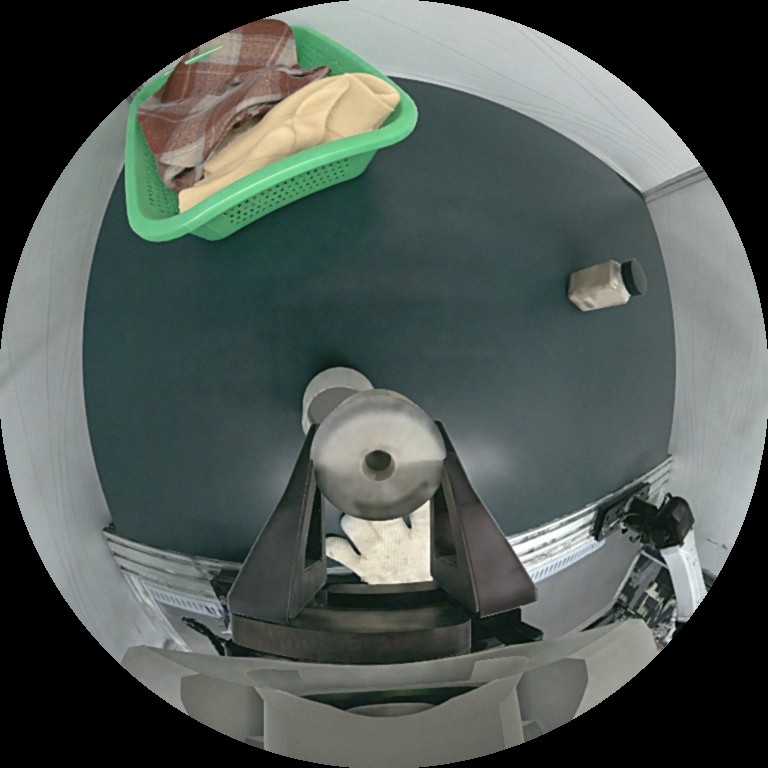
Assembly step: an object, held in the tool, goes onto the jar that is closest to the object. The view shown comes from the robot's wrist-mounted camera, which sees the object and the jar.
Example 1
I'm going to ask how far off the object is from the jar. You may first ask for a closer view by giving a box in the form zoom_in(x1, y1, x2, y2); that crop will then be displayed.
zoom_in(260, 300, 500, 540)
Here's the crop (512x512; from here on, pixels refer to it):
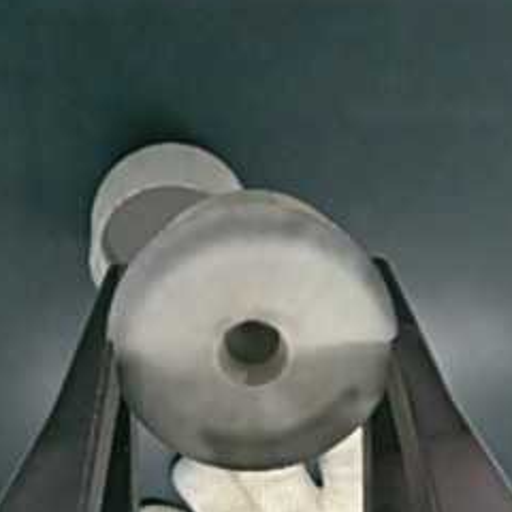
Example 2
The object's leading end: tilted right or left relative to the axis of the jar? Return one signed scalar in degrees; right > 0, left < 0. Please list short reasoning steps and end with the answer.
Leading end at (250, 297)
30 mm back along its center line: (252, 341)
If it were straight, that would be at (273, 343)
The difference has a component of 21.3 px left
At about 5.56 px/mm, that's 21.3 / 5.56 = 3.8 mm
Its tail end leans asin(3.8 / 30) = 7° that way, so its leading end points right
Answer: +7
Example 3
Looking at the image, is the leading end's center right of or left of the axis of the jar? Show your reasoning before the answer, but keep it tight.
Leading end at (250, 297), jar at (170, 262)
Gap along the axis ≈ 33.0 mm
Pushed straight on, it lands at (235, 266)
Its miss has a component of 64.4 px right
Scale that way ≈ 3.52 px/mm
Offset = 64.4 / 3.52 = 18.3 mm
Answer: right
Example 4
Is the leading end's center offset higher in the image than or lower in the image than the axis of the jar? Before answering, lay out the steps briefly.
Leading end at (250, 297), jar at (170, 262)
Gap along the axis ≈ 33.0 mm
Pushed straight on, it lands at (235, 266)
Its miss has a component of 5.3 px down in the image
Scale that way ≈ 3.43 px/mm
Offset = 5.3 / 3.43 = 1.5 mm
Answer: lower
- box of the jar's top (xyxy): [89, 180, 252, 339]
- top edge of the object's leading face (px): (250, 189)
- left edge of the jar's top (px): (89, 263)
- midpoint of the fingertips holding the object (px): (250, 279)
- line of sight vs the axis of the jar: 12°
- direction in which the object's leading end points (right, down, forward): [-0.03, -0.06, 1.00]
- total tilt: 7°
